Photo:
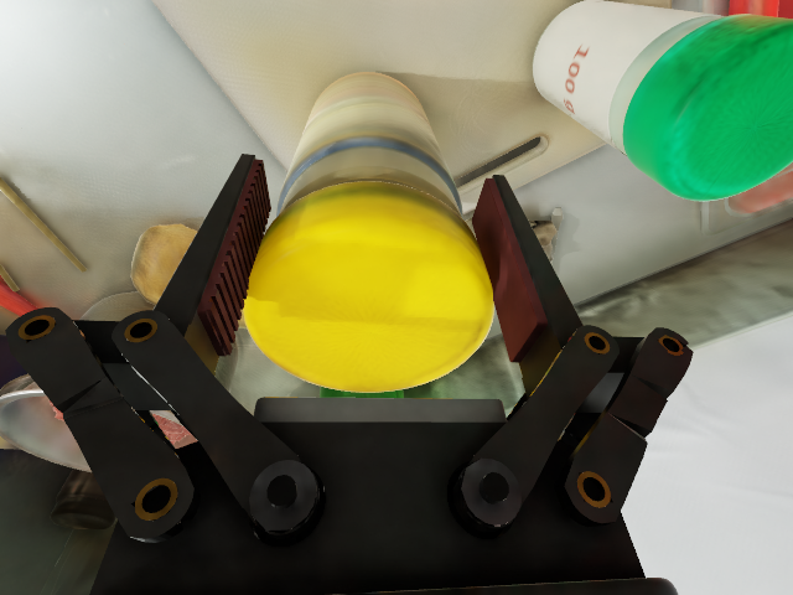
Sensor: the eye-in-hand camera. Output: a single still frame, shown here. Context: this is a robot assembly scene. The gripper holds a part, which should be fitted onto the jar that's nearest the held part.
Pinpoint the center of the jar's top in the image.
(372, 266)
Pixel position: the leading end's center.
(371, 281)
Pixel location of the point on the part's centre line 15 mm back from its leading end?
(371, 307)
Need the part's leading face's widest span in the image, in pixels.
224
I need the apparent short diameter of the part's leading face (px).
167
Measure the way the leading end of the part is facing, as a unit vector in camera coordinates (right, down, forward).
[-0.05, -0.71, 0.70]
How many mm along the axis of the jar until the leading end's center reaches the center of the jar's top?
9.0 mm
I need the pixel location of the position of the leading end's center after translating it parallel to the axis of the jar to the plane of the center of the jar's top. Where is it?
(371, 268)
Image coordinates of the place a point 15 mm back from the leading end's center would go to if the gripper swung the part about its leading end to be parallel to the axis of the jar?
(372, 305)
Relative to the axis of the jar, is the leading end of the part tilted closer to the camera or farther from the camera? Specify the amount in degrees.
4.2° closer
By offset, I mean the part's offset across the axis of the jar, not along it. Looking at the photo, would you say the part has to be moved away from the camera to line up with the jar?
No
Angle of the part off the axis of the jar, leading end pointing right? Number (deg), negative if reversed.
+0.8
